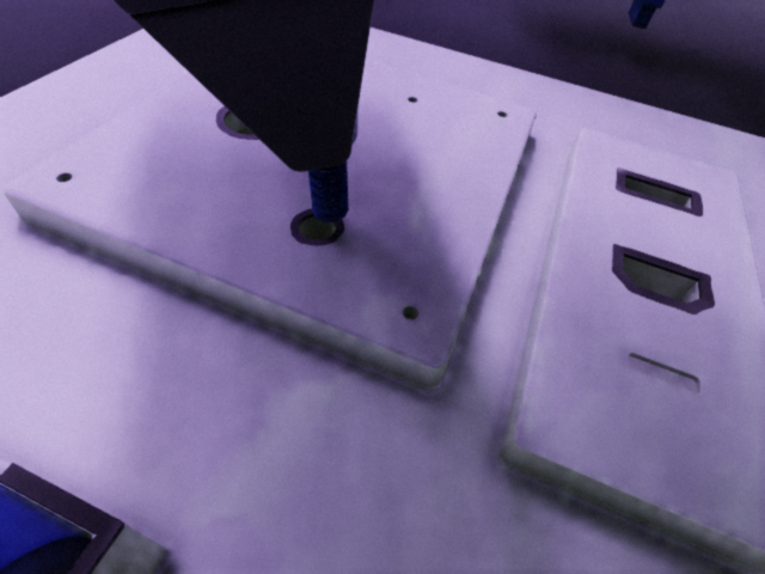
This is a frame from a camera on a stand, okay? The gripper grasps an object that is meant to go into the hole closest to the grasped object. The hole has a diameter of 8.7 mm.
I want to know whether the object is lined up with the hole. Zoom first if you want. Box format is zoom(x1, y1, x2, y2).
zoom(270, 140, 390, 260)
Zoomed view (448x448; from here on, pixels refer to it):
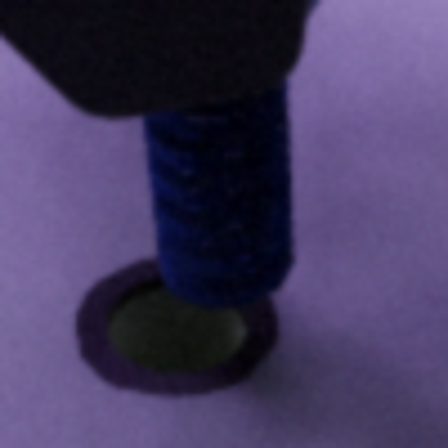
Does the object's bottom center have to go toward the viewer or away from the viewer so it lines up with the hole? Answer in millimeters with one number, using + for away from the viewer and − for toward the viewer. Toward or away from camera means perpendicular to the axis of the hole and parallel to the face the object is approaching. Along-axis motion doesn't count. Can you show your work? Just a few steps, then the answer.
Bottom at [226, 264], hole at [176, 323]
Gap along the axis ≈ 4.3 mm
Pushed straight in, it lands at [226, 315]
Its miss has a component of 8.6 px away from the viewer
Scale that way ≈ 10.9 px/mm
Offset = 8.6 / 10.9 = 0.8 mm
So: -0.8
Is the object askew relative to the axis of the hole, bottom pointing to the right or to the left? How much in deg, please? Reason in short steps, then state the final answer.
Bottom at [226, 264]
10 mm back along its center line: [217, 135]
If it were straight, that would be at [228, 132]
The difference has a component of 11.4 px to the left
At about 17.58 px/mm, that's 11.4 / 17.58 = 0.6 mm
Its upper end leans asin(0.6 / 10) = 3° that way, so its bottom points to the right
So: right, 3°
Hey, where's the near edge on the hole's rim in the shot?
[176, 373]
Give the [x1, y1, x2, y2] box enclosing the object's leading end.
[159, 219, 294, 312]
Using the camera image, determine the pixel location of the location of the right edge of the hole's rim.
[247, 324]
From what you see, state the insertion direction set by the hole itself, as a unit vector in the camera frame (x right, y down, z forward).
[-0.10, 0.62, 0.78]
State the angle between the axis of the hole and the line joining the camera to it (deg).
46°
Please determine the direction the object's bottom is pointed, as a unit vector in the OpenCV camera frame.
[-0.04, 0.60, 0.80]
